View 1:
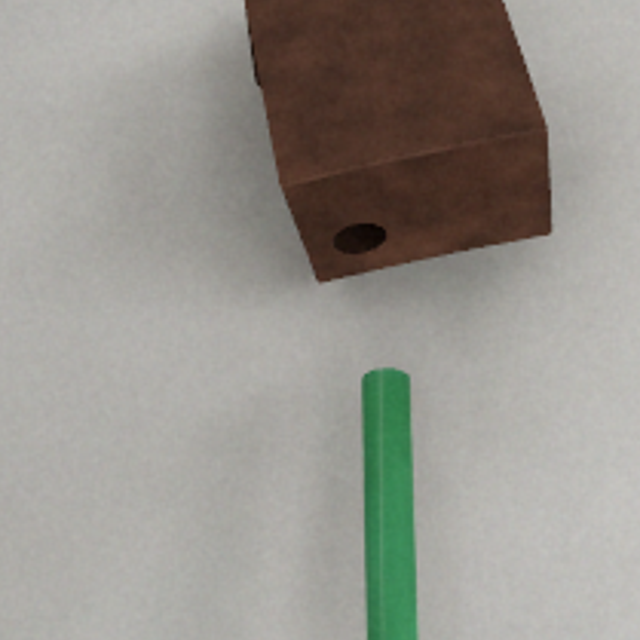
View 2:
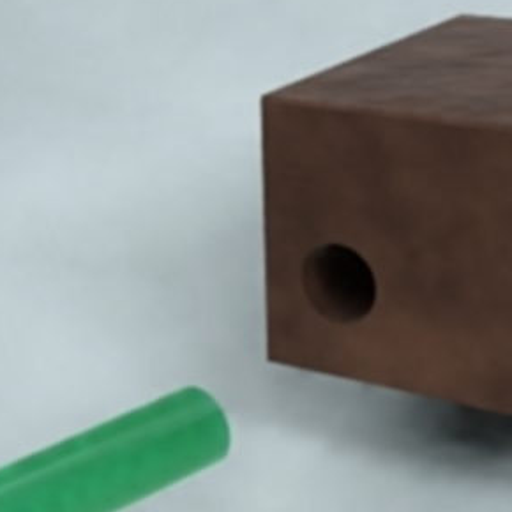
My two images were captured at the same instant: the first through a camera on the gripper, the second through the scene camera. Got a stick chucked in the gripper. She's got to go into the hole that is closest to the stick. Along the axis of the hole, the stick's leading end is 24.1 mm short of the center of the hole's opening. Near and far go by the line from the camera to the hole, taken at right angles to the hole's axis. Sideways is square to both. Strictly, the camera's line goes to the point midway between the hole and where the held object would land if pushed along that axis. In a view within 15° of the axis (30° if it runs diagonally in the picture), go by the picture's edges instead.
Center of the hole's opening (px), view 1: [359, 238]
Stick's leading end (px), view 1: [385, 379]
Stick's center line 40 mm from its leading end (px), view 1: [392, 614]
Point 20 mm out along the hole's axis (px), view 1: [381, 337]
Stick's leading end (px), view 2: [199, 426]
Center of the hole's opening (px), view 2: [338, 283]
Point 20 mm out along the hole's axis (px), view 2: [230, 348]
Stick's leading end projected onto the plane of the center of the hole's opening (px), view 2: [330, 341]
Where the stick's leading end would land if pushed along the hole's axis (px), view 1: [360, 261]

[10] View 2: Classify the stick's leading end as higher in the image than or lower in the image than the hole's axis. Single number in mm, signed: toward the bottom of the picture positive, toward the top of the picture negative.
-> 4.5

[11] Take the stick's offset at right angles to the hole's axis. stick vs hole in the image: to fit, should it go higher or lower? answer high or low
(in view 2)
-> high

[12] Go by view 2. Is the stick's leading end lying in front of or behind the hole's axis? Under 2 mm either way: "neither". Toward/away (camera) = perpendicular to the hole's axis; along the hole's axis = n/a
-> Behind

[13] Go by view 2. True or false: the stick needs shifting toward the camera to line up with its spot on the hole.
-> True

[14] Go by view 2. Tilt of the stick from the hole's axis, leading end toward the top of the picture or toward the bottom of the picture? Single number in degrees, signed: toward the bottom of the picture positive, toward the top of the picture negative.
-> 5.9

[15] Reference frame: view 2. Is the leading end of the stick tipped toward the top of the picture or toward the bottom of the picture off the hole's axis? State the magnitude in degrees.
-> Down, 5.9 degrees

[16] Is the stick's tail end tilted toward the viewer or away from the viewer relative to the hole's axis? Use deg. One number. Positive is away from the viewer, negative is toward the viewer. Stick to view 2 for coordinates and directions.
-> 6.7

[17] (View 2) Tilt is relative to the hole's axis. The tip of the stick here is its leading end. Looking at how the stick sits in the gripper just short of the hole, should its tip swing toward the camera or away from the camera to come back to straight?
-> Its tip should swing 6.7° away from the camera.
